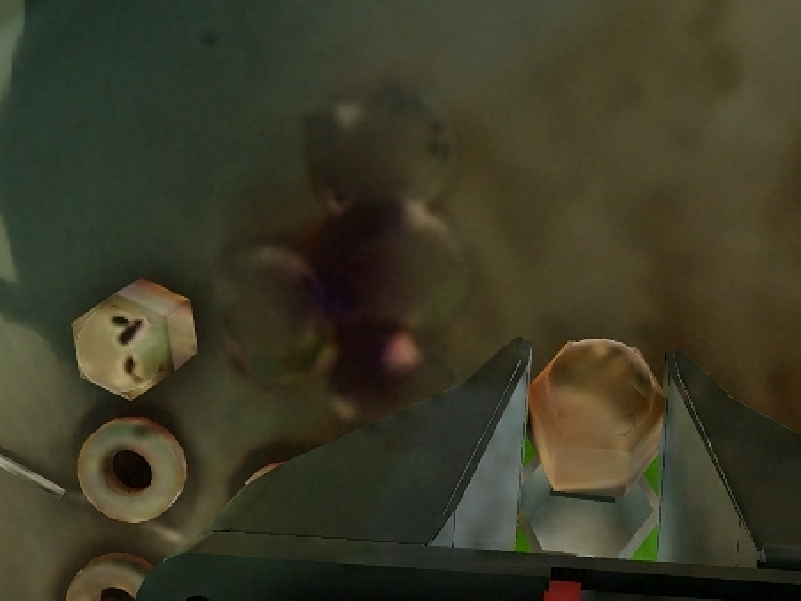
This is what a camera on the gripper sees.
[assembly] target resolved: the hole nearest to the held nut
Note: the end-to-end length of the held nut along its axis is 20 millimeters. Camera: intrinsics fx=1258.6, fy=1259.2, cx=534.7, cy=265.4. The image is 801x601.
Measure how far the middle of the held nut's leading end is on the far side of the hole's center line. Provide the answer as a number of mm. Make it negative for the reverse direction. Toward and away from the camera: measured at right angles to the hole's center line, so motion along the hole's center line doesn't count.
-0.2
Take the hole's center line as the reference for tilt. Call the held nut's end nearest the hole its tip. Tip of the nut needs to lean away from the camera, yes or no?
No
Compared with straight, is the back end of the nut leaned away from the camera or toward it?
Toward the camera
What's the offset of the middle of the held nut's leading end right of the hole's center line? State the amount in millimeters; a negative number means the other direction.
0.3
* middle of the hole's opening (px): (583, 501)
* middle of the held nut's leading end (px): (593, 447)
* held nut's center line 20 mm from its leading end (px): (602, 369)
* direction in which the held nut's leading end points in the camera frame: [-0.02, 0.63, 0.78]
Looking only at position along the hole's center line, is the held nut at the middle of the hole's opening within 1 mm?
no
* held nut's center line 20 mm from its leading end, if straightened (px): (605, 353)
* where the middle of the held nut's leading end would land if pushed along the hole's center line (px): (585, 503)
